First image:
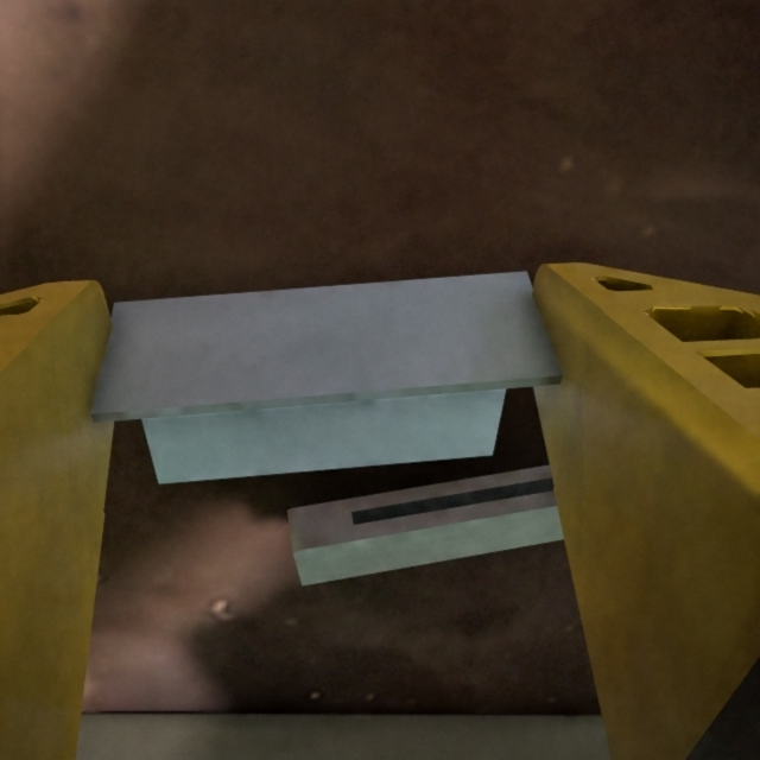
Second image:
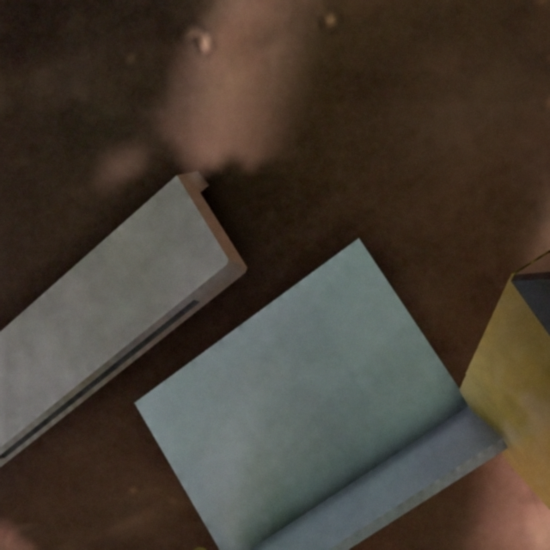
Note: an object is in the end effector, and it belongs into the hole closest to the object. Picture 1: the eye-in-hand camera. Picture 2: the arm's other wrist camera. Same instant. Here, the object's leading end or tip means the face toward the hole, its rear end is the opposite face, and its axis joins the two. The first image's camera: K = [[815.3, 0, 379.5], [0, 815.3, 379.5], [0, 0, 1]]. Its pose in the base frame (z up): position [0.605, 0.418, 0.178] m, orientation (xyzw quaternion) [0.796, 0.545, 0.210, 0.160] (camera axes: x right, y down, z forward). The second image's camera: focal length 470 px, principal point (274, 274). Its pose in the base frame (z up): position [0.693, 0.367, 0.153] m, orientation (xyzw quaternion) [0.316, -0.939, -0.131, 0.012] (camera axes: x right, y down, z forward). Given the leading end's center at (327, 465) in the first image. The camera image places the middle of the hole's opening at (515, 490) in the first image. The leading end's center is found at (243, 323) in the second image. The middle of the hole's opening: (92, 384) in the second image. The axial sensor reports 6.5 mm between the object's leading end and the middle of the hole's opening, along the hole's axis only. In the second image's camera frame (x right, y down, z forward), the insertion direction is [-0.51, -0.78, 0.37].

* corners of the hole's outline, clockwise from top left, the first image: (351, 511), (670, 457), (674, 469), (353, 525)
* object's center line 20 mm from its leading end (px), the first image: (317, 383)
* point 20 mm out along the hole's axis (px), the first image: (536, 443)
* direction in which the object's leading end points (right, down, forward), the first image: [0.02, 0.70, 0.72]
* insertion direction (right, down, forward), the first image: [-0.01, 0.48, 0.88]
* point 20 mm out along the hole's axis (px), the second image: (131, 477)
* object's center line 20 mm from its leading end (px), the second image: (302, 408)
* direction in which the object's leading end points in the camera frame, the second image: [-0.58, -0.81, 0.11]
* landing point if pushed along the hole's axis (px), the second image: (227, 297)
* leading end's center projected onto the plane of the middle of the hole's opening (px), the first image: (328, 480)
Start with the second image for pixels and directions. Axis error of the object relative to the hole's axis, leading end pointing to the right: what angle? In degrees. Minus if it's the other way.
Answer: -7
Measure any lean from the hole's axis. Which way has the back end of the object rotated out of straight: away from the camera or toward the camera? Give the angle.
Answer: Away from the camera, 14°
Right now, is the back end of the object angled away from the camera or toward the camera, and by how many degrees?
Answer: Away from the camera, 14 degrees
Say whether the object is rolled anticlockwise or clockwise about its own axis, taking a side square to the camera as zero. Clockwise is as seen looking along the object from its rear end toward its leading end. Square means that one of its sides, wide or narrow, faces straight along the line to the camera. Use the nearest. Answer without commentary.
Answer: anticlockwise
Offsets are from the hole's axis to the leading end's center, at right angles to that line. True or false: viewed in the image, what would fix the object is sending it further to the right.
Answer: False
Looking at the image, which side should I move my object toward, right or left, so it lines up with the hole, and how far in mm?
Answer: Left, 31.1 mm
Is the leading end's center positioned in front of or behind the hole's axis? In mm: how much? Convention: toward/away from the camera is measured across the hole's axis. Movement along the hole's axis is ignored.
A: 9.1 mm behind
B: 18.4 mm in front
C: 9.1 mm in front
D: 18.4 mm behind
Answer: C
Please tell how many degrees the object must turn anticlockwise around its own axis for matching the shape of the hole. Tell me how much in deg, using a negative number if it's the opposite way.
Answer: 5
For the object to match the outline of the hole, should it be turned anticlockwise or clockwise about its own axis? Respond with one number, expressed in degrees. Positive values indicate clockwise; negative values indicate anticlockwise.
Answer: -5
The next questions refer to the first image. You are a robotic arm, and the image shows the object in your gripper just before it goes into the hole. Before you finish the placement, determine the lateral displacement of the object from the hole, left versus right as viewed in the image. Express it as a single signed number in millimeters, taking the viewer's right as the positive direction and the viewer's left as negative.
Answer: -32.2 mm
